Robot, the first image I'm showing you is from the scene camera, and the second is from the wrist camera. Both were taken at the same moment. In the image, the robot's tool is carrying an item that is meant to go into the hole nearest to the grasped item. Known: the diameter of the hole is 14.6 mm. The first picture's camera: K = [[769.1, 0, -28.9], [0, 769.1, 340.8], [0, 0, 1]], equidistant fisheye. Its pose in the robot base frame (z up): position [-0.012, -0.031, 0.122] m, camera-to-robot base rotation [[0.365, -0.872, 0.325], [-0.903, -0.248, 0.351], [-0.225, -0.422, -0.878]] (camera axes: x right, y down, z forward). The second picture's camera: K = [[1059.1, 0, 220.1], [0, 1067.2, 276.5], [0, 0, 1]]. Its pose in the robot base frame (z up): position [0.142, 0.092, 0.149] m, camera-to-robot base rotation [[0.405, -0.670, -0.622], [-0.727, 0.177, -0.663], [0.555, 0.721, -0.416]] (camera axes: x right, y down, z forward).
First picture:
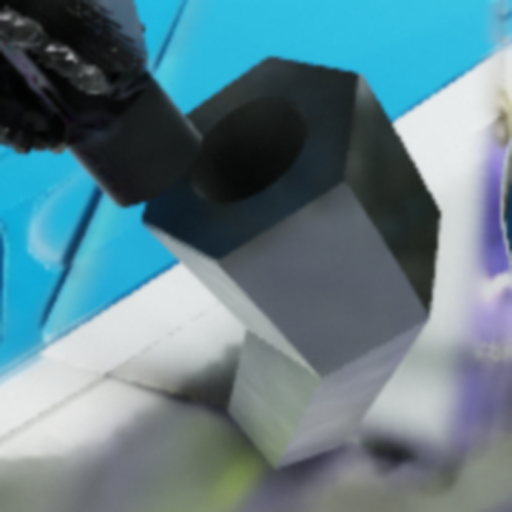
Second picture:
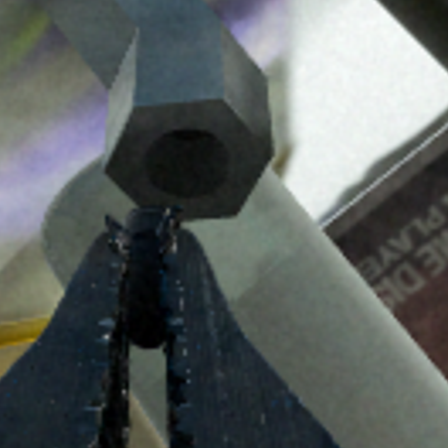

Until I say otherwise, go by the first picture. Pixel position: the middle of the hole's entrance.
[247, 147]
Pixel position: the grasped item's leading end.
[156, 169]
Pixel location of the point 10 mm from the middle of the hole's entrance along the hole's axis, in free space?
[193, 83]
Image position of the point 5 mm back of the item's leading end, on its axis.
[124, 130]
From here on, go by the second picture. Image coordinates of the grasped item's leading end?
[151, 232]
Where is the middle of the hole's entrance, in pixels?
[187, 164]
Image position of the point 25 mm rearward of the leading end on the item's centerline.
[147, 319]
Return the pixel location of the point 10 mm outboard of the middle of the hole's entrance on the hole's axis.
[187, 202]
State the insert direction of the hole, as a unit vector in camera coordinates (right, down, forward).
[-0.02, -0.69, 0.73]
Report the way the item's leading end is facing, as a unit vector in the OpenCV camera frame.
[-0.03, -0.55, 0.84]
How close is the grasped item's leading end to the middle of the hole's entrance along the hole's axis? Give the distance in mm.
8.8 mm
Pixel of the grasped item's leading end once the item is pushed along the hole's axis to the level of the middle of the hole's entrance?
[152, 199]
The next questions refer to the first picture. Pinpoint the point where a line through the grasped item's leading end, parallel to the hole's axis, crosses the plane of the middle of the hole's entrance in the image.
[207, 222]
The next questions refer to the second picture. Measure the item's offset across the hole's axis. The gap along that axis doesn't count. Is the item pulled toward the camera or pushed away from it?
pushed
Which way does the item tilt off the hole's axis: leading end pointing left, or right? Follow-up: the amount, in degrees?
0°
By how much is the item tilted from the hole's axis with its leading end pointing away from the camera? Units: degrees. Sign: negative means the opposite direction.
10
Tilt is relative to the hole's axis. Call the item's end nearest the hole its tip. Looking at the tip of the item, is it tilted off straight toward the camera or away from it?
Away
